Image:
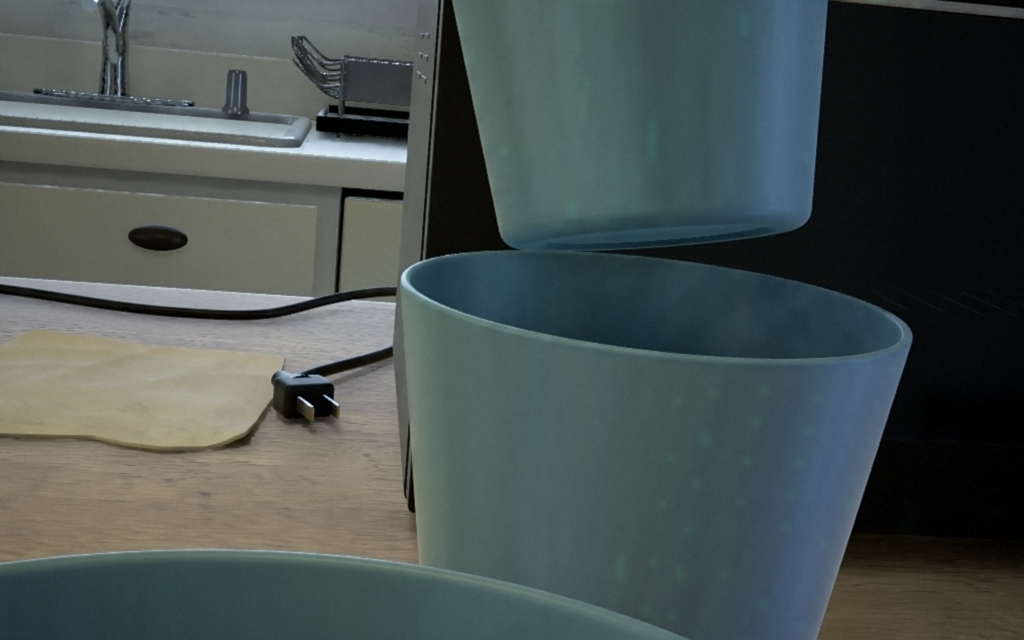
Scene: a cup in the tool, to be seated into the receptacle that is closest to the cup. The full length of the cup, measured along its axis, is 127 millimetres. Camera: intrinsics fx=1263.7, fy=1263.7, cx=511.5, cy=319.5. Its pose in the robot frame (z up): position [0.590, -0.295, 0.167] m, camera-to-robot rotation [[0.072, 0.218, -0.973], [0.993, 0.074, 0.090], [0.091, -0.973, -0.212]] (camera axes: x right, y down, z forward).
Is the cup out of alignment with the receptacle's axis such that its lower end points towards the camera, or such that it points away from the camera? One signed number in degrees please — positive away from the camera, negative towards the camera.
-12

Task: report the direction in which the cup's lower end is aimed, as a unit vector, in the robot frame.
[0.23, 0.13, -0.96]

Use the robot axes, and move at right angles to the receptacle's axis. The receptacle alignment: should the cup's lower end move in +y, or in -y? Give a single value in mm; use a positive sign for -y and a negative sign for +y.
-1

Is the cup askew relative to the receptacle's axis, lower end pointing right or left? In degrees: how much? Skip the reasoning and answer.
right, 10°

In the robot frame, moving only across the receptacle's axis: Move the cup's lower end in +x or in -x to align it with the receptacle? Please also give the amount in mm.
0 mm

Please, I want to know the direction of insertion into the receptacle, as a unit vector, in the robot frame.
[0.00, 0.00, -1.00]

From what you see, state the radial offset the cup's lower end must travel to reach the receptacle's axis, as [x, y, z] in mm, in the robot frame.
[-0.1, 0.8, 0.0]

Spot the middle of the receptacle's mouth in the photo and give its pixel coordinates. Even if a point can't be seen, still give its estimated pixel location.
x=652, y=296

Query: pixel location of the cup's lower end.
x=654, y=238

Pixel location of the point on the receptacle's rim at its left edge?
x=414, y=269

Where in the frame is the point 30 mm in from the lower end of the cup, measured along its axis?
x=643, y=65

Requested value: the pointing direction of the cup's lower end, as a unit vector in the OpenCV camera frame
[0.06, 1.00, -0.01]

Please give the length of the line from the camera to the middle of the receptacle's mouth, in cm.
22.2 cm

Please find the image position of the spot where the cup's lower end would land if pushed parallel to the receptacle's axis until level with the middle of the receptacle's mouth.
x=647, y=295

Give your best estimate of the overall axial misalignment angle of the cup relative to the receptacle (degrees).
16°
